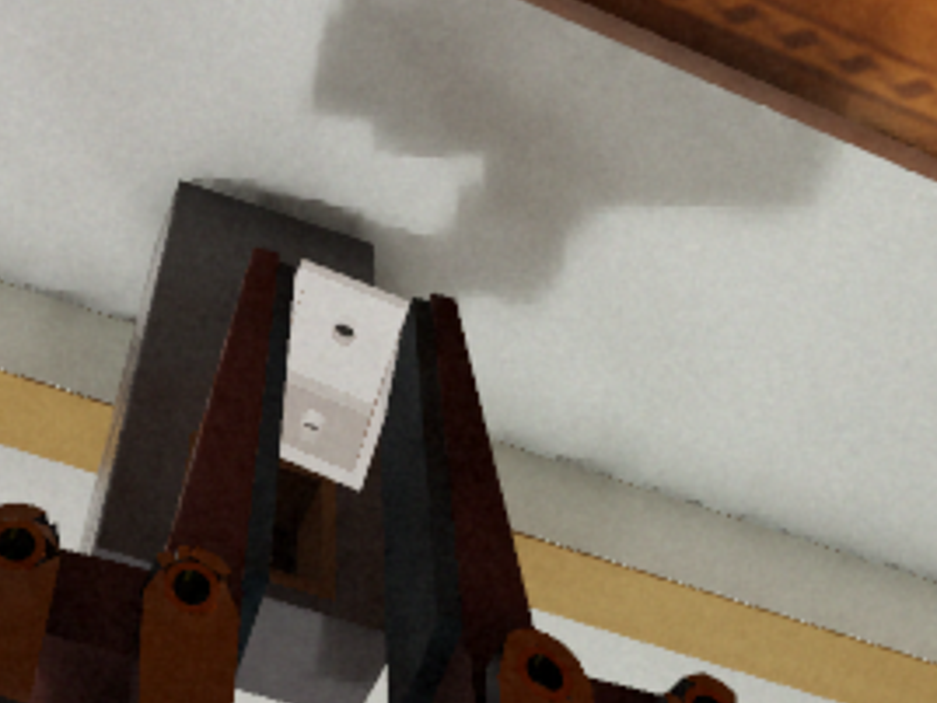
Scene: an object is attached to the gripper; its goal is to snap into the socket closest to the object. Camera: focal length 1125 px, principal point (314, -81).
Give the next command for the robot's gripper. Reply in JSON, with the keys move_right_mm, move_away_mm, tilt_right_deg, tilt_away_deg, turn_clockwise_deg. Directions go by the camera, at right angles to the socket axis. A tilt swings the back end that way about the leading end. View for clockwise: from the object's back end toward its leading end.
{"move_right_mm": -1.7, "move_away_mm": 0.1, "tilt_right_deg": 5, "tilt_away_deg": 0, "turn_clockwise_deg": -14}
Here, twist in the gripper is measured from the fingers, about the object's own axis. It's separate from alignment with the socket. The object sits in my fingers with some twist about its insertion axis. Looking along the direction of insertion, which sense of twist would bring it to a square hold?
Counterclockwise
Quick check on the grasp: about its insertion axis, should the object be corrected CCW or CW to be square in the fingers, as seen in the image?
CCW
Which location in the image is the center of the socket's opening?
(260, 510)
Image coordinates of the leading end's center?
(312, 423)
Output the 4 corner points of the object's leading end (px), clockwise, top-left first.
(269, 363), (382, 410), (359, 491), (235, 437)
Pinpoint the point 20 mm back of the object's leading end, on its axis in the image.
(345, 325)
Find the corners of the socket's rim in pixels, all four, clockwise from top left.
(203, 443), (322, 480), (321, 583), (189, 543)
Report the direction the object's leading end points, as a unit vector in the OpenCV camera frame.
[-0.27, 0.92, 0.29]
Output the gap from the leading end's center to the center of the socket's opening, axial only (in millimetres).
20.9 mm
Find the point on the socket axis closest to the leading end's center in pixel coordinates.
(303, 418)
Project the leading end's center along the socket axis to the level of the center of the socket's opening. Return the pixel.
(268, 515)
